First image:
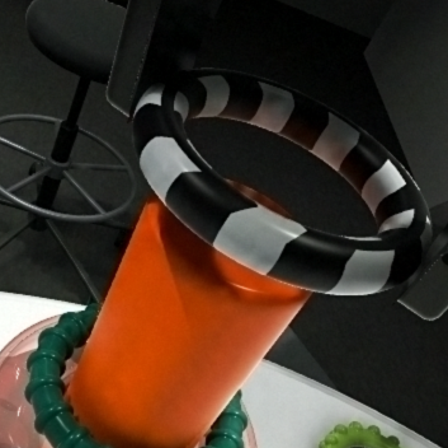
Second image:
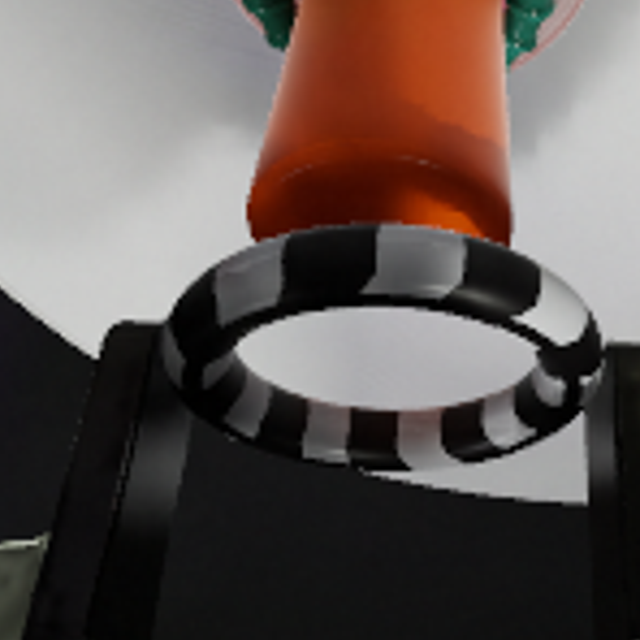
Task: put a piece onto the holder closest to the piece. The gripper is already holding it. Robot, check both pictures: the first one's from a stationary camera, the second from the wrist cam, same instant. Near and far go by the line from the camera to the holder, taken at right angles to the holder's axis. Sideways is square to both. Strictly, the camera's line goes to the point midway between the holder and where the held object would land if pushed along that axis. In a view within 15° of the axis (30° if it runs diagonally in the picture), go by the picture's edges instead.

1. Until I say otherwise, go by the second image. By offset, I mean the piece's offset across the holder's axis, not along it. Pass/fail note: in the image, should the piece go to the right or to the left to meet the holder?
To the left
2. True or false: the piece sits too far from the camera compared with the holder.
True
